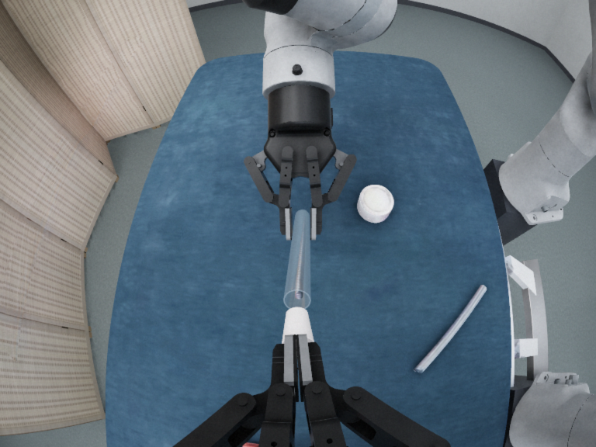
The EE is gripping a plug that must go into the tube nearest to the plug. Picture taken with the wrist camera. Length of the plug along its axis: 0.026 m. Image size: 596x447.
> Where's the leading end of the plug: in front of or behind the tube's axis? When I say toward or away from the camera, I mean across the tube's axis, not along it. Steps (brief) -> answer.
Leading end at (296, 312), tube at (297, 300)
Gap along the axis ≈ 19.2 mm
Pushed straight in, it lands at (297, 296)
Its miss has a component of 4.2 px toward the viewer
Scale that way ≈ 1.03 px/mm
Offset = 4.2 / 1.03 = 4.1 mm
Final answer: In front
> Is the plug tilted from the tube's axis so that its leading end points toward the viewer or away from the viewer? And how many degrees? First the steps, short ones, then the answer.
If it were straight, the plug would be seen about 40° from end-on
It's seen about 55° from end-on
Its back end leans 55 - 40 = 15° away from the viewer, so its leading end points toward the viewer
Final answer: 15 degrees toward
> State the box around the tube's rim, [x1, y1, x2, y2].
[285, 291, 309, 310]
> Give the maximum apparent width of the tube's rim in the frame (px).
24
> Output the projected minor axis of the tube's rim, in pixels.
19
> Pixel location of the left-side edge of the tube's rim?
(284, 300)
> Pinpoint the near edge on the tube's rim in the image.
(297, 291)
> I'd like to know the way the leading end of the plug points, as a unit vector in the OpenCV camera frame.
[-0.03, -0.58, 0.82]
